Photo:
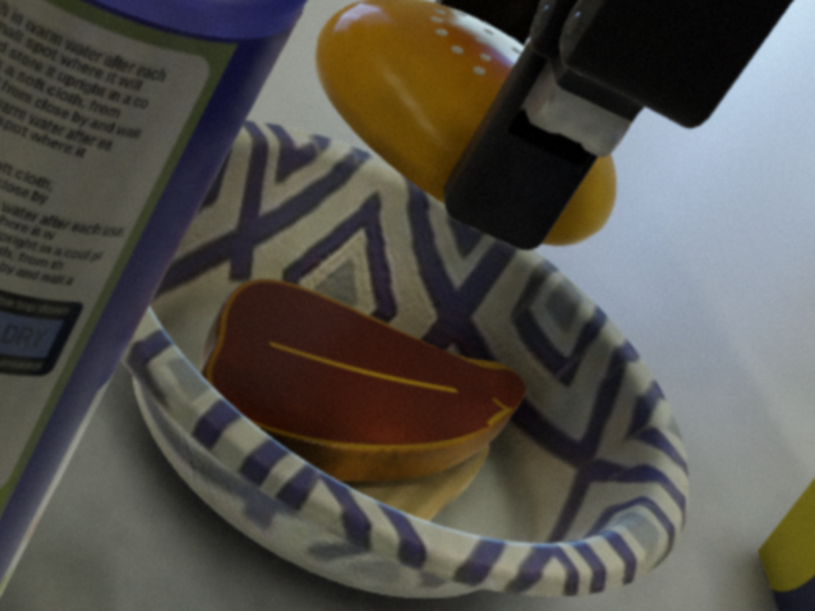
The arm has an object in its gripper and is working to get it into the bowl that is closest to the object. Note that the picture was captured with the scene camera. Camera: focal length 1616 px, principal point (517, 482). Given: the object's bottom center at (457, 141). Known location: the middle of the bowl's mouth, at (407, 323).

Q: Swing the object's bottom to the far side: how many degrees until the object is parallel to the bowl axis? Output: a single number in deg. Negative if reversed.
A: 1
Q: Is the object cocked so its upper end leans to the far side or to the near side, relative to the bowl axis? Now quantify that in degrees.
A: far side, 1°
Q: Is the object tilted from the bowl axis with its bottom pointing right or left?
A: left
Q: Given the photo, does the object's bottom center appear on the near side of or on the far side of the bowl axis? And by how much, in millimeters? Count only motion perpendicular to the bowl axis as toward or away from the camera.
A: far side, 13.0 mm
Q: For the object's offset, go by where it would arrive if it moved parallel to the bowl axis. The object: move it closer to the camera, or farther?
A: Closer
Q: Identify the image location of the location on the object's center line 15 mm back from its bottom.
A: (493, 84)
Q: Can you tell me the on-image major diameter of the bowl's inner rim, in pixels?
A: 596 px
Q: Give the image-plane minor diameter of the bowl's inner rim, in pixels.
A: 290 px
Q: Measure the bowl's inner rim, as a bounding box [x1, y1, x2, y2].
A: [129, 139, 655, 541]
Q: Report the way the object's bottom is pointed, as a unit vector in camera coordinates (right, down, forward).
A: [-0.53, 0.69, 0.49]
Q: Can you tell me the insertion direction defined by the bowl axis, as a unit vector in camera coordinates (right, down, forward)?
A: [-0.50, 0.70, 0.52]
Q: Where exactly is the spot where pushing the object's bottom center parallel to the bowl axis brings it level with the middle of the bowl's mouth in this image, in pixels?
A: (378, 273)
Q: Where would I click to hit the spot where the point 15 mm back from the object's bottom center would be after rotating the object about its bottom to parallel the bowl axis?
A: (491, 83)
